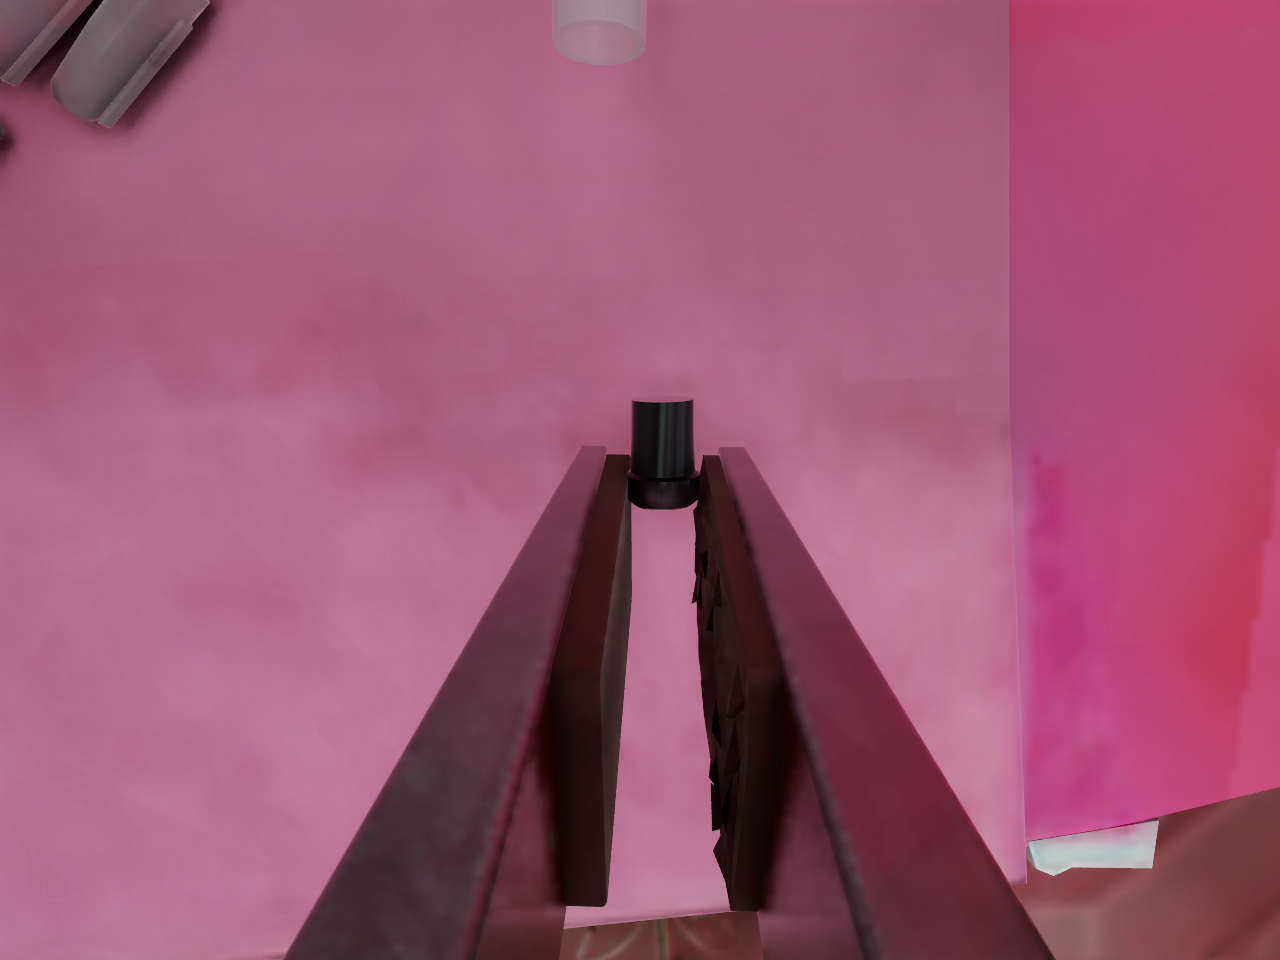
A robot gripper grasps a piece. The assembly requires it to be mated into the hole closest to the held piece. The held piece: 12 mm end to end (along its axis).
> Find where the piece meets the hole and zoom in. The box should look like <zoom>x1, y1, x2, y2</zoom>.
<zoom>300, 0, 1000, 700</zoom>
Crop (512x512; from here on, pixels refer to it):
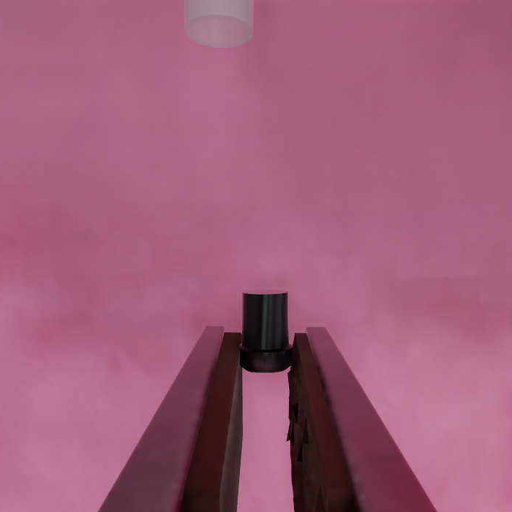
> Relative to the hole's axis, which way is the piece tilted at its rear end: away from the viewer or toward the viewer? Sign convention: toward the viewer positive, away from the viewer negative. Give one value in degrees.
-1
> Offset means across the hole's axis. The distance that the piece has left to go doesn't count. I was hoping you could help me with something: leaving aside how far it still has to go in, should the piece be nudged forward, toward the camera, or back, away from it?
back
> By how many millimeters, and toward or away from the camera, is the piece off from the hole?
2.6 mm toward the camera.
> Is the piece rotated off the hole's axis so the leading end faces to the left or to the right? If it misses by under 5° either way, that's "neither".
neither
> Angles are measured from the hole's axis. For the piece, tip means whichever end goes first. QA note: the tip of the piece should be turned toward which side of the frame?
Right
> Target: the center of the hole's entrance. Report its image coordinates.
(218, 32)
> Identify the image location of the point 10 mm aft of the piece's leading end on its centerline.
(265, 355)
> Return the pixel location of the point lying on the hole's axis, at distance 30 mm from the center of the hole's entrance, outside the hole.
(217, 251)
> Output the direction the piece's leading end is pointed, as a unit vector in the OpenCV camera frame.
[-0.02, -0.97, -0.24]
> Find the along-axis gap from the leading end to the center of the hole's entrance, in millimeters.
35.8
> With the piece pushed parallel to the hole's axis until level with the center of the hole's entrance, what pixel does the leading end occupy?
(272, 24)
